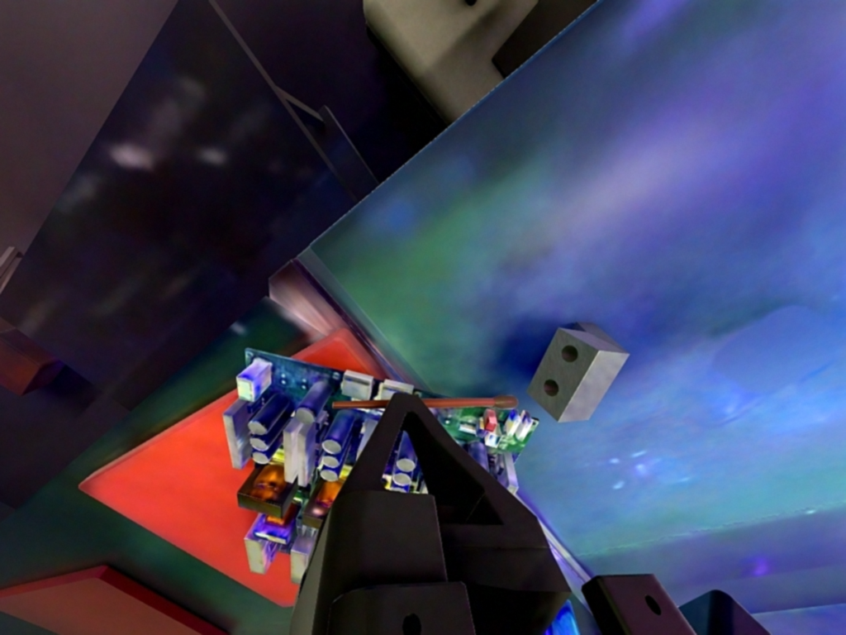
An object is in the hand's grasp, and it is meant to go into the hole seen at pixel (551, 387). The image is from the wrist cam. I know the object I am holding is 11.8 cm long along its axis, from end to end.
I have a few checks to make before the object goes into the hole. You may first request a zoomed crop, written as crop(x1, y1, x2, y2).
crop(460, 360, 570, 470)
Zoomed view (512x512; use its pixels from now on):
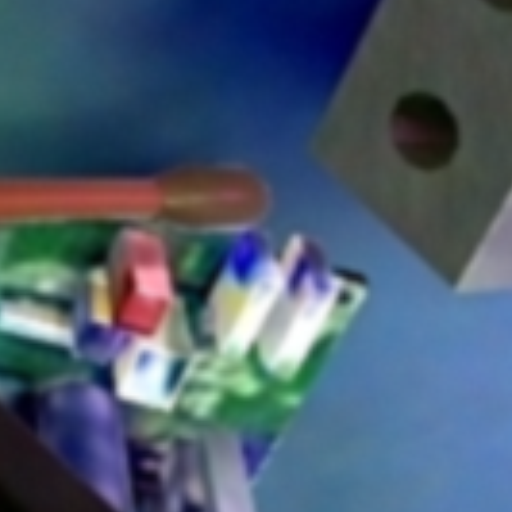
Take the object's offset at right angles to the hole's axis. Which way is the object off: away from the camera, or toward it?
away
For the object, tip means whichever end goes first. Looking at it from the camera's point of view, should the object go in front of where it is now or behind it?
front
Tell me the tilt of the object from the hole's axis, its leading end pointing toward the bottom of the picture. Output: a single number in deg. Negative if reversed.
0
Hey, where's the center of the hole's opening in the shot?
(423, 130)
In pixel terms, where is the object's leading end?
(257, 196)
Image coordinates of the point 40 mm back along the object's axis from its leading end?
(33, 200)
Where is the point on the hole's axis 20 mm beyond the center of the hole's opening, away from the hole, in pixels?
(333, 130)
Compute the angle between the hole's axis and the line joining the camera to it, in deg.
37 degrees
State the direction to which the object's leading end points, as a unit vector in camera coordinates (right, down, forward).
[0.89, 0.13, 0.44]
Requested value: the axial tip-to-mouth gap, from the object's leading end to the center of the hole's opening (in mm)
32.4 mm
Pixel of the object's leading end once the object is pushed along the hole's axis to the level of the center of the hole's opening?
(408, 192)
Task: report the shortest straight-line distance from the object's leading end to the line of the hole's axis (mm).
10.1 mm
